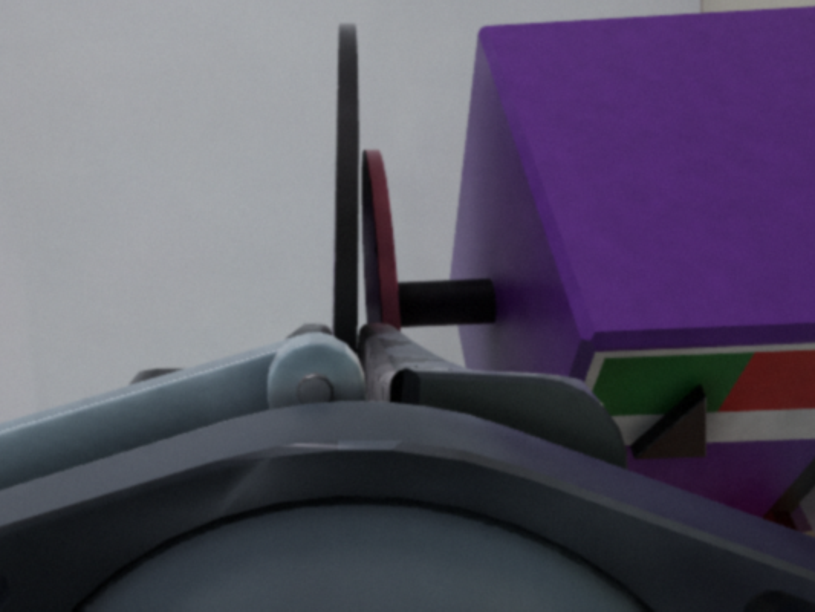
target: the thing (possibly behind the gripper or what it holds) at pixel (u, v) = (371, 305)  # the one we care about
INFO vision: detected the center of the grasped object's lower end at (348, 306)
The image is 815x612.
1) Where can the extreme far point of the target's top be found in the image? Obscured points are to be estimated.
(365, 306)

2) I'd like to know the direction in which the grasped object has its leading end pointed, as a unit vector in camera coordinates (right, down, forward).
[1.00, 0.02, -0.05]

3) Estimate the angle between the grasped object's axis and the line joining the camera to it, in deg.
89

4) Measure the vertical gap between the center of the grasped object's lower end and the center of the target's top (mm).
6.3

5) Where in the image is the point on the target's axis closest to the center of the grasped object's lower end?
(348, 306)

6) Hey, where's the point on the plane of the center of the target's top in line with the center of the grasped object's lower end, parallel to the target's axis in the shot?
(371, 305)

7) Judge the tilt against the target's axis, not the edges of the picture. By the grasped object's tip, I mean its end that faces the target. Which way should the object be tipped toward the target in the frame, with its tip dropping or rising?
rising

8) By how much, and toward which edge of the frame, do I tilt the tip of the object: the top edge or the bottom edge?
4° toward the top edge

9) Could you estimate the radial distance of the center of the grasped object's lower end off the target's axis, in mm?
0.2
